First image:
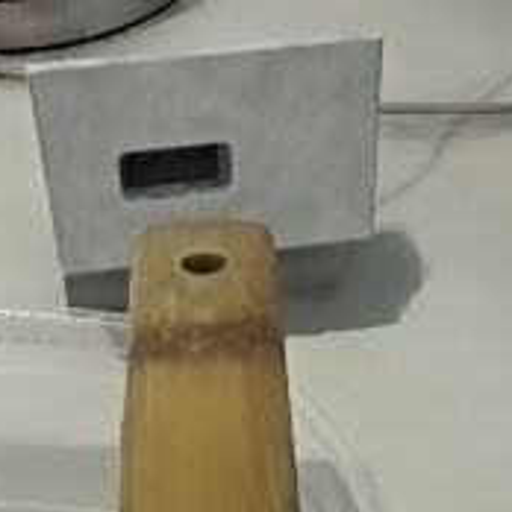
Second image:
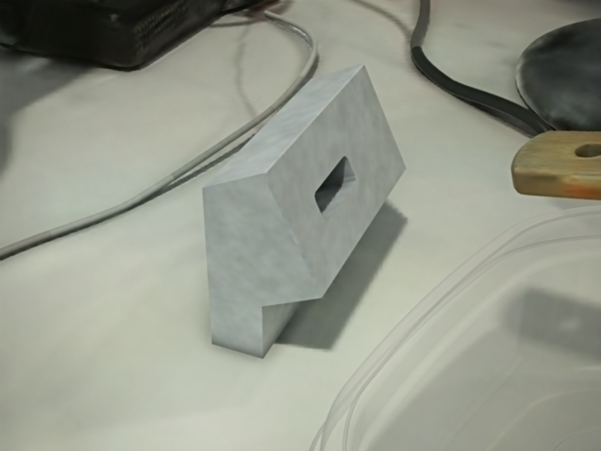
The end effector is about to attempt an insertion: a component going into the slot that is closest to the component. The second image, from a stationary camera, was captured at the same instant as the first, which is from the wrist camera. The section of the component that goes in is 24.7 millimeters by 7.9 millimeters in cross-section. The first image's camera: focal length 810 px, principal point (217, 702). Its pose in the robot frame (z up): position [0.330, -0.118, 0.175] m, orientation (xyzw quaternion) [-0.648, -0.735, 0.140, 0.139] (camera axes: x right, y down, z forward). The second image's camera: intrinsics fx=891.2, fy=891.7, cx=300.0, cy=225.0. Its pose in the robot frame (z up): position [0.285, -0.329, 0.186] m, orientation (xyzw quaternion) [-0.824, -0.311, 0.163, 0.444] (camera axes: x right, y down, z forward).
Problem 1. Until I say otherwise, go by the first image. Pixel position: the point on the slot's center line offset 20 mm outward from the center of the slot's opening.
(189, 187)
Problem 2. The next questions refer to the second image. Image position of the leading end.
(518, 160)
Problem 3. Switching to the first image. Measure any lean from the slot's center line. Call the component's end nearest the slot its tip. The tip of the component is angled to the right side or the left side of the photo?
It is angled to the right side.
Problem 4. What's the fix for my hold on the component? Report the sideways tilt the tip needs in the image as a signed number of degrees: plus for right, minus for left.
-9°
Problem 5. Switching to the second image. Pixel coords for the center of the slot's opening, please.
(336, 188)
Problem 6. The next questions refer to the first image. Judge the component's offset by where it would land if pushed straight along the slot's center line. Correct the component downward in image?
No
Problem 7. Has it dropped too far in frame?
Yes
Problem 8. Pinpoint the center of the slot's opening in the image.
(176, 172)
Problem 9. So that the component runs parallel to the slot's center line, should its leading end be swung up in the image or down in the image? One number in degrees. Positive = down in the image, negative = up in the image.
12
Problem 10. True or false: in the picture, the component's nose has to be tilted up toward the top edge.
False
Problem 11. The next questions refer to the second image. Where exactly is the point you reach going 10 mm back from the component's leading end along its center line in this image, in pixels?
(555, 163)
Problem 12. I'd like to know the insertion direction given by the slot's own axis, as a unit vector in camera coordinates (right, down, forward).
[-0.83, 0.16, 0.53]
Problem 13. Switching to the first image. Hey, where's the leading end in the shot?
(203, 237)
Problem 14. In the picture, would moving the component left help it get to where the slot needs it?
No
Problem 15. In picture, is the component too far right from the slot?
No
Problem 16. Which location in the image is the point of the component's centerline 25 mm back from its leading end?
(204, 304)
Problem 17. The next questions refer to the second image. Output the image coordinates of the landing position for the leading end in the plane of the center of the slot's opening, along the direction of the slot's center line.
(334, 199)
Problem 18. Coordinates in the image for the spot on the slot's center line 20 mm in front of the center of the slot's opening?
(395, 175)
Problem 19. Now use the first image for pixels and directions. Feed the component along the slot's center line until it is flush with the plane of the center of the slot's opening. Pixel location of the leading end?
(161, 184)
